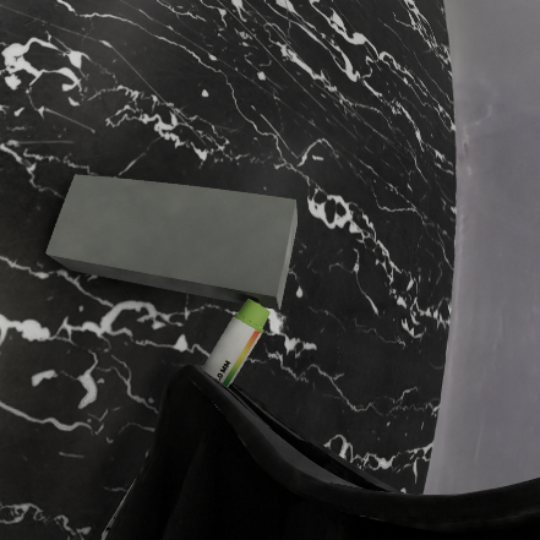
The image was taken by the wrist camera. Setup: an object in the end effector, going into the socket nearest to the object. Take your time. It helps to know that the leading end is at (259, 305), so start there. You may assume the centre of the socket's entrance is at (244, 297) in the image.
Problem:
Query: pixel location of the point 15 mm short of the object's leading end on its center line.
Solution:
(235, 344)

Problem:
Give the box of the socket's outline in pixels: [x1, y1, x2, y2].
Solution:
[227, 292, 260, 303]

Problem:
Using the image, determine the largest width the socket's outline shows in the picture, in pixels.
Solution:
34

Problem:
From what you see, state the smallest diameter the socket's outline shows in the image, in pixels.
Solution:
7

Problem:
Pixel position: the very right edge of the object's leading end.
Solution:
(271, 312)

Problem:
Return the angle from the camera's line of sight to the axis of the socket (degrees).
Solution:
77

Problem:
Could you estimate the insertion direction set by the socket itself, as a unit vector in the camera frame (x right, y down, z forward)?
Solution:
[0.22, -0.94, 0.27]

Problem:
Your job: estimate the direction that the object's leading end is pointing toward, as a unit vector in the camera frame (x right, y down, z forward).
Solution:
[0.51, -0.85, 0.10]

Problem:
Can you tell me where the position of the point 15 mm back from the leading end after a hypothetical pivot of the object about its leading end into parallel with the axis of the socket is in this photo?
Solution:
(249, 350)

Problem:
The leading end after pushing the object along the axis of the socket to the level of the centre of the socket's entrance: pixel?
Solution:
(261, 295)

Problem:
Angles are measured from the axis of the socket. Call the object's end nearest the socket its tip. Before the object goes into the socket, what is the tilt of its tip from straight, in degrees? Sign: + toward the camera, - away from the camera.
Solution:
+9°

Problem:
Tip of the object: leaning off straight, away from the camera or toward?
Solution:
Toward

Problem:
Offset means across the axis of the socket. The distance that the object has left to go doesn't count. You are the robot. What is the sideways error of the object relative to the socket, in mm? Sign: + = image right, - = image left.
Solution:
+5.6 mm

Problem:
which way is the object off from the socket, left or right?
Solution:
right

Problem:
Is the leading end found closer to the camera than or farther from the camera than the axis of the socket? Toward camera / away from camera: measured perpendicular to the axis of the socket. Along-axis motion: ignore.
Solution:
Closer

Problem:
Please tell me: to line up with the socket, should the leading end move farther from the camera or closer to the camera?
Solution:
Farther

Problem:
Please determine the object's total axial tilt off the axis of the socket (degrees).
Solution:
20
